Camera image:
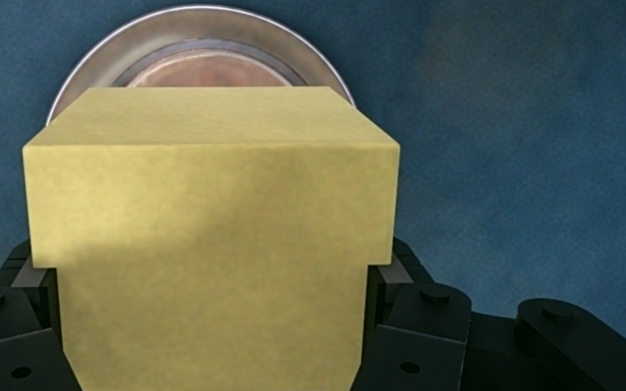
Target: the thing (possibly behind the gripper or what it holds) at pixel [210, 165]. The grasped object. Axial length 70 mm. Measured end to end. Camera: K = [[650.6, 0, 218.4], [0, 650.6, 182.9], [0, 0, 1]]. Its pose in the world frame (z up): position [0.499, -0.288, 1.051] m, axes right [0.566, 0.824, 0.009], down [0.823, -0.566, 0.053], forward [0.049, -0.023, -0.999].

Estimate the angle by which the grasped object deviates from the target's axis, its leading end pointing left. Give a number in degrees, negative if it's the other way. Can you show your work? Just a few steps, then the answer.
Leading end at [210, 203]
50 mm back along its center line: [212, 274]
If it were straight, that would be at [209, 221]
The difference has a component of 2.9 px right
At about 4.44 px/mm, that's 2.9 / 4.44 = 0.7 mm
Its tail end leans asin(0.7 / 50) = 1° that way, so its leading end points left
So: 1
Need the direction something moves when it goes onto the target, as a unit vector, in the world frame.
[0.00, 0.00, -1.00]
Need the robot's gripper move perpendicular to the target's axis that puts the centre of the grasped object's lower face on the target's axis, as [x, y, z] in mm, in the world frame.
[-8.9, 6.0, 0.0]
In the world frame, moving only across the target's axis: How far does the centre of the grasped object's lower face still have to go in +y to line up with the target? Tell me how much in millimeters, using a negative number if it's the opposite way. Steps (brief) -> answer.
Move right ≈ 0.0 mm, along [0.57, 0.82, 0.00]
Move down in the image ≈ -10.7 mm, along [0.82, -0.57, 0.00]
y: 0.0 × 0.82 + -10.7 × -0.57 = 6.1 mm
So: 6.1
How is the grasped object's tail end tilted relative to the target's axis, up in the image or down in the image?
Down
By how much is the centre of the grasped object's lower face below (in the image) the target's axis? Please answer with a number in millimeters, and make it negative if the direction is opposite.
10.7
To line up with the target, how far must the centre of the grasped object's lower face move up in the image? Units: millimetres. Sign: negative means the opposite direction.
10.7
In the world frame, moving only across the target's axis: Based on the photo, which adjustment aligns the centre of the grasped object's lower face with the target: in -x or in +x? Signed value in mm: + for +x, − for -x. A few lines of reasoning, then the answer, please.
Move right ≈ 0.0 mm, along [0.57, 0.82, 0.00]
Move down in the image ≈ -10.7 mm, along [0.82, -0.57, 0.00]
x: 0.0 × 0.57 + -10.7 × 0.82 = -8.8 mm
So: -8.8
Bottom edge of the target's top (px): [210, 292]
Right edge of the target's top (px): [338, 165]
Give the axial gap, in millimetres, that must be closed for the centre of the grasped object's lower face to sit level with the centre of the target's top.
Hard to tell when looking along the axis: probably 10 to 32 mm. A side view would help.
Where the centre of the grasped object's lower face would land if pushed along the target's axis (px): [210, 198]
